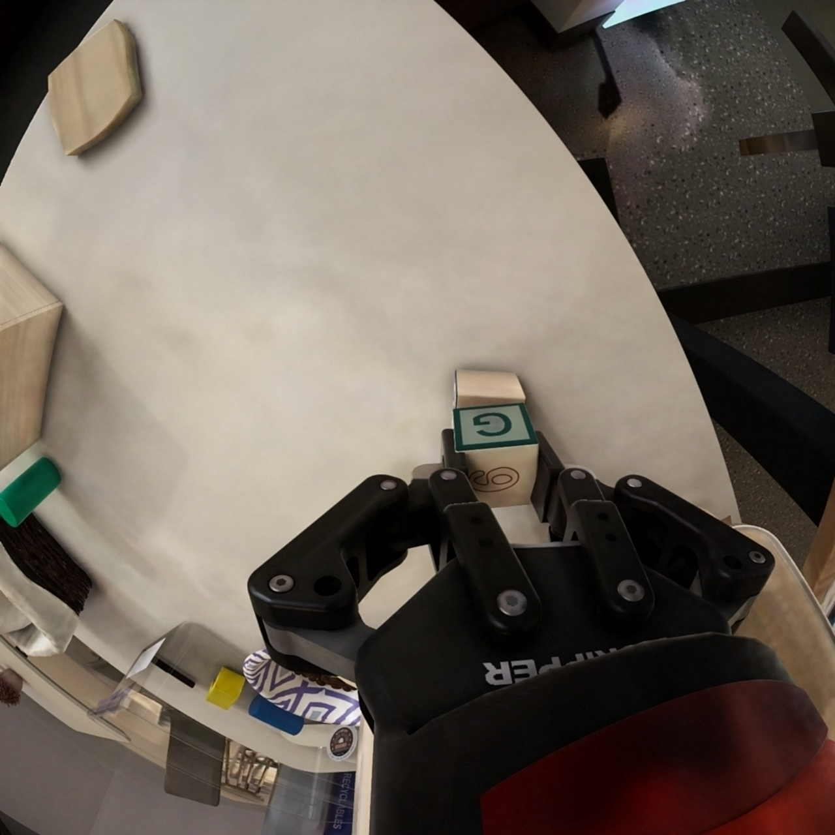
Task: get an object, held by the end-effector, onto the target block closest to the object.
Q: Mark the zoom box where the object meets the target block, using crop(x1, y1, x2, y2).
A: crop(430, 360, 580, 510)
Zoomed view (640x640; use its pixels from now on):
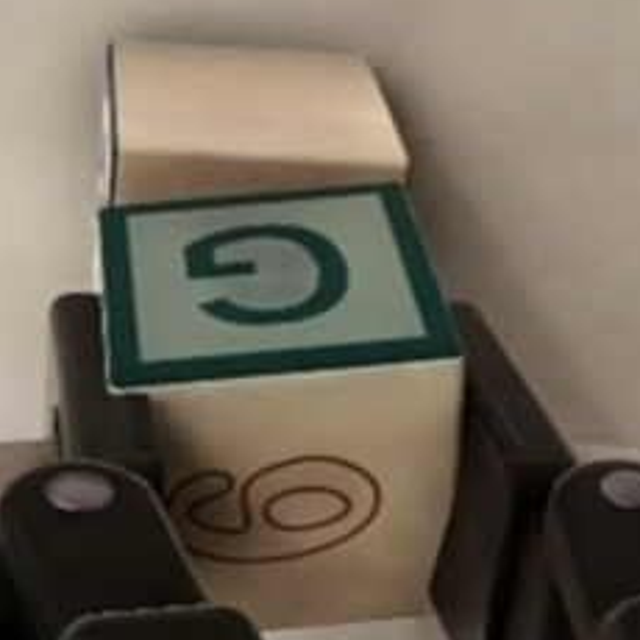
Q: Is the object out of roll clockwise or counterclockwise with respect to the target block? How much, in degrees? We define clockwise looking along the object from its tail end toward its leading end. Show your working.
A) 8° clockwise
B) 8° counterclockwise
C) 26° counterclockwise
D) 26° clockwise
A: Across its leading end, its midline runs from (107, 332) to (401, 305)
Matched to the target block, that would run from (107, 313) to (399, 324)
So it's rolled about 8° counterclockwise
Answer: B
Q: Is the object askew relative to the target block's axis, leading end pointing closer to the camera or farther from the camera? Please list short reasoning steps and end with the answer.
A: If it were straight, the object would be seen about 30° from end-on
It's seen about 34° from end-on
Its tail end leans 34 - 30 = 4° farther from the camera, so its leading end points closer to the camera
Answer: closer
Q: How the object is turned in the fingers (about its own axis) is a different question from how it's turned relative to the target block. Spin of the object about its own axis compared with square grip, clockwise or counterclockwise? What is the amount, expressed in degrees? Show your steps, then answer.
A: Across its leading end, its midline runs from (107, 332) to (401, 305)
Square in the fingers, that would run from (107, 313) to (399, 324)
So it's rolled about 9° counterclockwise
Answer: 9° counterclockwise
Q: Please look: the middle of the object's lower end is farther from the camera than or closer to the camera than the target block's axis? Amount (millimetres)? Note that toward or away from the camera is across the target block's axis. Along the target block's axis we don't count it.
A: 2.0 mm farther
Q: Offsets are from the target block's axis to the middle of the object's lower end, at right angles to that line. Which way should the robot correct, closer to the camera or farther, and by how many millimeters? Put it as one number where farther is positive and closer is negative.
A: -2.0 mm
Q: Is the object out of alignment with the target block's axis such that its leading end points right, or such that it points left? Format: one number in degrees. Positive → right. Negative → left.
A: -1
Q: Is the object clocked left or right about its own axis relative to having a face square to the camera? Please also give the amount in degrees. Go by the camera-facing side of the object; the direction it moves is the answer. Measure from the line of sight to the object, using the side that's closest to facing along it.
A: 7° right
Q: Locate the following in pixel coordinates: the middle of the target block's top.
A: (249, 288)
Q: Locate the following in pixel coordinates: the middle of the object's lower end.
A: (255, 319)
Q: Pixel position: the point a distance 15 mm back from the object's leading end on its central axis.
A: (272, 407)
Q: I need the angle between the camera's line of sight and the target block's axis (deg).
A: 29
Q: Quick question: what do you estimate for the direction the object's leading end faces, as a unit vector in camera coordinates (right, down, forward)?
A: [0.03, -0.52, 0.86]
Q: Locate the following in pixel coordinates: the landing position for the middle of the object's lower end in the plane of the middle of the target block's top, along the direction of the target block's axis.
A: (252, 305)
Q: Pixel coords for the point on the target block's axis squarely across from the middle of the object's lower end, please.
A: (252, 302)
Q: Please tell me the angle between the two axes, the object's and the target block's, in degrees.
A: 4
